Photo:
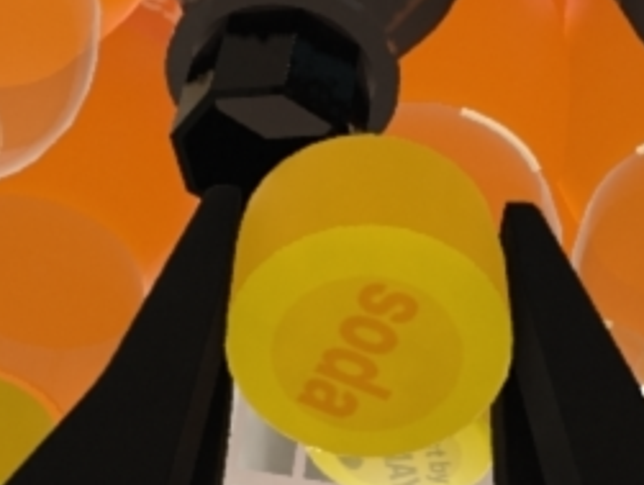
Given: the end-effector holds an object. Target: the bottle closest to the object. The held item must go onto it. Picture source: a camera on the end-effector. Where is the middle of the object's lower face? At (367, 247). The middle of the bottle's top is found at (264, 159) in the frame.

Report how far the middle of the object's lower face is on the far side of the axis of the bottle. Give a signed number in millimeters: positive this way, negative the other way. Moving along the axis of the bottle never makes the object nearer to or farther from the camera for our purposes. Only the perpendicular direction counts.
-3.7
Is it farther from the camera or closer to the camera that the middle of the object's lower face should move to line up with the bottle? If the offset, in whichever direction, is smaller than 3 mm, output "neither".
farther
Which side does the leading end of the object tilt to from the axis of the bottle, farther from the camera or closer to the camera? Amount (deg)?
13 degrees farther
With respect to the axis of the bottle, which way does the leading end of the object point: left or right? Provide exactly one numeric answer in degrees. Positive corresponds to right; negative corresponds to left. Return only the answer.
-3
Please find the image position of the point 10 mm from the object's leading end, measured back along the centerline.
(367, 301)
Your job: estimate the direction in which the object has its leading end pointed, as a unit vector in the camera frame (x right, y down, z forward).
[0.04, -0.45, 0.89]
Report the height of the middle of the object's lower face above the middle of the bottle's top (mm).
15.2
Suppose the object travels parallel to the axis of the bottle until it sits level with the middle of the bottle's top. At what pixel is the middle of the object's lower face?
(378, 155)
